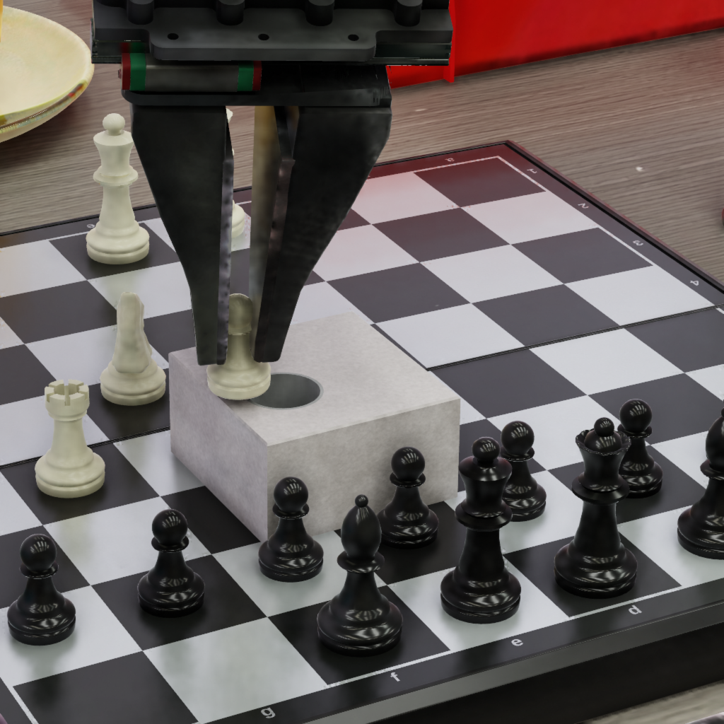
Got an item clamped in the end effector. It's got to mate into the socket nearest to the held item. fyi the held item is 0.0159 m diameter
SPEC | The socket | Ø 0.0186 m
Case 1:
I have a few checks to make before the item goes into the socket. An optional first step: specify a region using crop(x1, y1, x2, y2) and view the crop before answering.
crop(120, 220, 390, 490)
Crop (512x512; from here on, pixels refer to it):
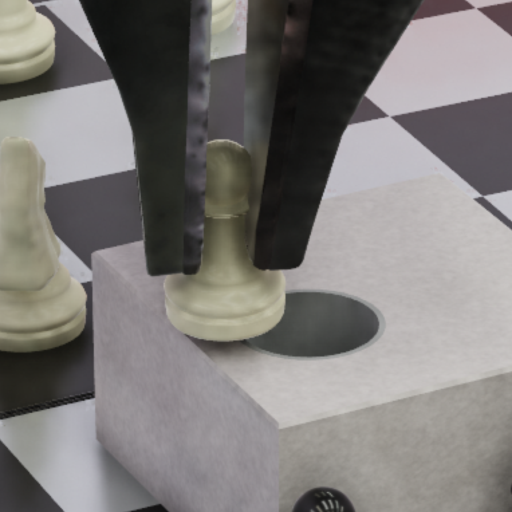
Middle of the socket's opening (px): (308, 324)
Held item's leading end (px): (225, 314)
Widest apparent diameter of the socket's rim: 142 px
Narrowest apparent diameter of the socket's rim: 65 px
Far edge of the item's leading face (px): (225, 285)
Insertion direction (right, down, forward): [-0.01, 0.89, 0.45]
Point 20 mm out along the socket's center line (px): (308, 187)
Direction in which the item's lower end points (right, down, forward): [0.00, 0.88, 0.47]
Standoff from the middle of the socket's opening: 2.9 mm
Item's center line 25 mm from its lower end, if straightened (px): (223, 141)
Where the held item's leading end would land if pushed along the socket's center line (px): (225, 333)
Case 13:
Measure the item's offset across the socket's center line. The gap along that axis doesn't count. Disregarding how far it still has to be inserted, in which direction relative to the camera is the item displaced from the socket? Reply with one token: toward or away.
toward
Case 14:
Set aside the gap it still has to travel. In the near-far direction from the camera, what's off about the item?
It's too near the camera.
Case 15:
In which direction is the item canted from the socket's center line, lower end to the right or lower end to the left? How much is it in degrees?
Right, 1°
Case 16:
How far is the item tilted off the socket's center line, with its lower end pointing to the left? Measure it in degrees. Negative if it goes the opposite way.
-1
